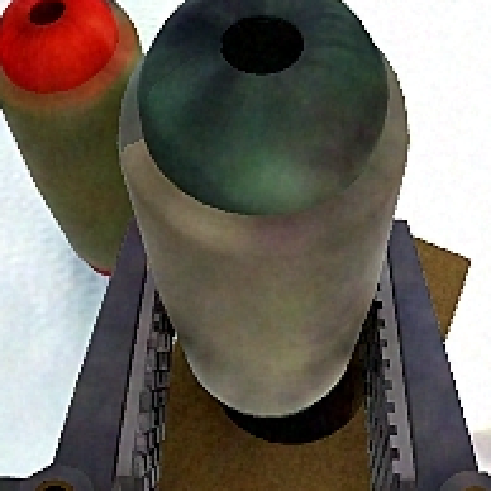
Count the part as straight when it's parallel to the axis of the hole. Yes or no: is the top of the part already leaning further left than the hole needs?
yes
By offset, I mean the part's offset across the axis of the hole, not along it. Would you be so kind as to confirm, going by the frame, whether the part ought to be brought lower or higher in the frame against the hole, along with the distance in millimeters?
Lower, 3.8 mm
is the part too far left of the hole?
yes
